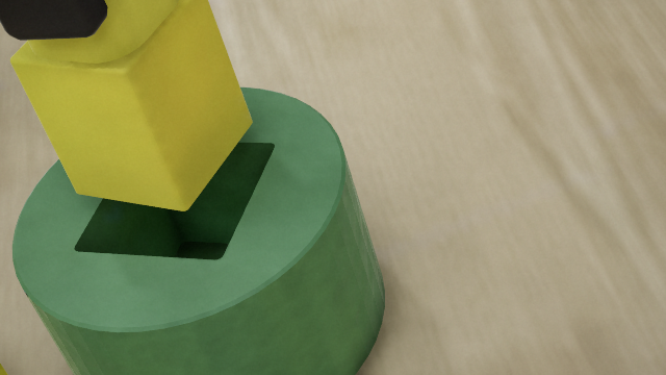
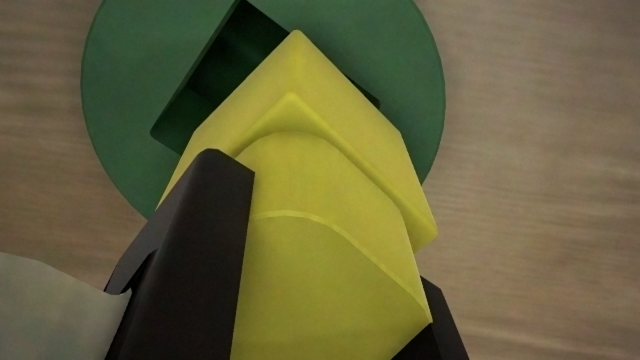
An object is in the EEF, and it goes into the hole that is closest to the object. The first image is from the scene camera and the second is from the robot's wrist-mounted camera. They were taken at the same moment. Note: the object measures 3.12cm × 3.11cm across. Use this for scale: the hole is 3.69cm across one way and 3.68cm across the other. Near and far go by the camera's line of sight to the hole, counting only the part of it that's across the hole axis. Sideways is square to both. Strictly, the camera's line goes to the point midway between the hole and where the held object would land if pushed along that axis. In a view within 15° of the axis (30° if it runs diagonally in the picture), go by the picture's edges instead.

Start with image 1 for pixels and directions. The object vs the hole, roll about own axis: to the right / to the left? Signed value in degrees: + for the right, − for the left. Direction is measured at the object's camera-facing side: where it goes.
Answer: -9
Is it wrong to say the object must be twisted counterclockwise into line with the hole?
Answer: No
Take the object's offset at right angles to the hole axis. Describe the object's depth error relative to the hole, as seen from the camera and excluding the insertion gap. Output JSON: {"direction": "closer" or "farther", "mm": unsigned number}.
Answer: {"direction": "farther", "mm": 7.6}
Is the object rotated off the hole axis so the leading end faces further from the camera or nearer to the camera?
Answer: nearer
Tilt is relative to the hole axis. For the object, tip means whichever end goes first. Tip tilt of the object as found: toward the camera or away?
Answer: As found, the tip is tilted 2° toward the camera.
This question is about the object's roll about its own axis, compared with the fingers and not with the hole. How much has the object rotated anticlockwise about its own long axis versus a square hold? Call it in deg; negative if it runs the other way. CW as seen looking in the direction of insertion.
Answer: -9
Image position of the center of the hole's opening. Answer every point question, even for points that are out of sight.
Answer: (176, 196)
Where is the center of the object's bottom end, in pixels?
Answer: (165, 157)
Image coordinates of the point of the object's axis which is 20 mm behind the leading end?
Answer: (135, 88)
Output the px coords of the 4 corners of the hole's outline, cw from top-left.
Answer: (136, 139), (276, 143), (221, 260), (71, 251)
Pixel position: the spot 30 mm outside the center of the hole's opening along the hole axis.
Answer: (131, 94)
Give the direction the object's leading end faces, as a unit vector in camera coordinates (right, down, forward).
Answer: [0.24, 0.74, 0.63]
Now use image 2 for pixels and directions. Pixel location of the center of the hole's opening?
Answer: (263, 119)
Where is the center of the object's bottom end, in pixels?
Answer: (297, 134)
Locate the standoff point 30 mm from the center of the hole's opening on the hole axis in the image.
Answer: (244, 184)
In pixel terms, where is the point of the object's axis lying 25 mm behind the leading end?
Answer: (294, 192)
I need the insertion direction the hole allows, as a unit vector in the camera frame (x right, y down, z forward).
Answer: [0.01, -0.46, 0.89]
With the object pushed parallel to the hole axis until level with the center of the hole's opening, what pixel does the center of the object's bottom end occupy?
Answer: (298, 124)
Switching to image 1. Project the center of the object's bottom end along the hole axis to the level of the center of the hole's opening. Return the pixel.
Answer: (173, 175)
